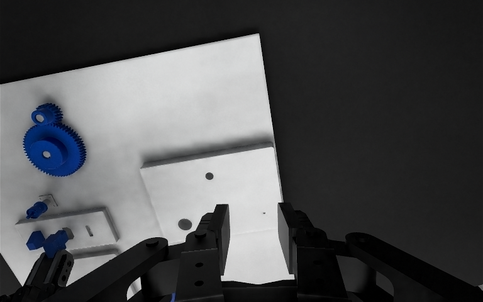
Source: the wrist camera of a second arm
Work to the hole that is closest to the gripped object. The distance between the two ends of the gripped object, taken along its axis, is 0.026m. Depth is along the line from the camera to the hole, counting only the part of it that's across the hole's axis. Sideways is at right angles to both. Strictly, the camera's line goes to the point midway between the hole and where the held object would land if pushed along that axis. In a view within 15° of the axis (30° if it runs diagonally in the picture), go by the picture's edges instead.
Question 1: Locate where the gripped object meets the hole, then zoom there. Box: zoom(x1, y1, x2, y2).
zoom(10, 190, 110, 290)
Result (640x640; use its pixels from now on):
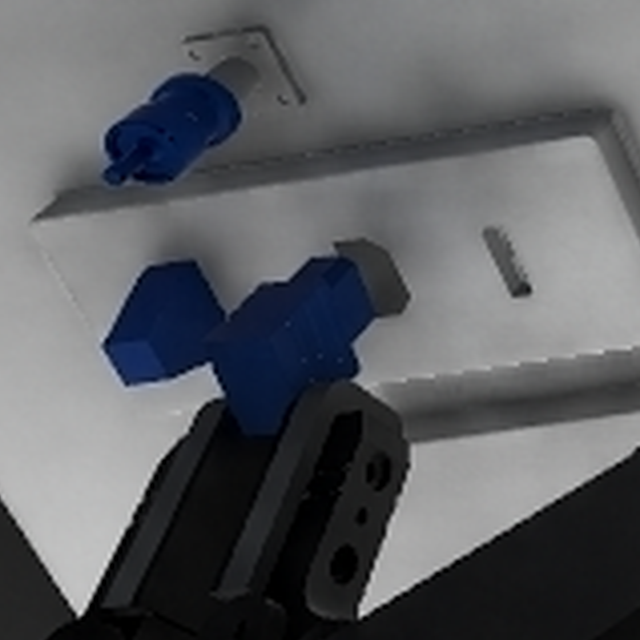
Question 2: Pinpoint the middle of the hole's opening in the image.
(375, 278)
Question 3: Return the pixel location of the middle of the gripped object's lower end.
(345, 291)
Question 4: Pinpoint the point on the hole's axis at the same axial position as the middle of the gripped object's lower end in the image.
(348, 306)
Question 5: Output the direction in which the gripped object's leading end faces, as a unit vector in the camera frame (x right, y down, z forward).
[0.00, -0.36, 0.93]
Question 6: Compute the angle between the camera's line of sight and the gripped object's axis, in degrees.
49.0
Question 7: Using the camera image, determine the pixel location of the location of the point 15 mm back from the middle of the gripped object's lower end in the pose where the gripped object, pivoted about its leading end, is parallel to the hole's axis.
(294, 345)
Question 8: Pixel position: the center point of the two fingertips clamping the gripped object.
(293, 447)
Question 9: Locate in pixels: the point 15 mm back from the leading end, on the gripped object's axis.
(294, 345)
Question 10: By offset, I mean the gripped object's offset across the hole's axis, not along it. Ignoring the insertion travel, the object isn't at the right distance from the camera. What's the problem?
It's too close to the camera.
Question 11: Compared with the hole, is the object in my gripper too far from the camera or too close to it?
It's too close to the camera.
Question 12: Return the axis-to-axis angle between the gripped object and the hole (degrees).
0.7
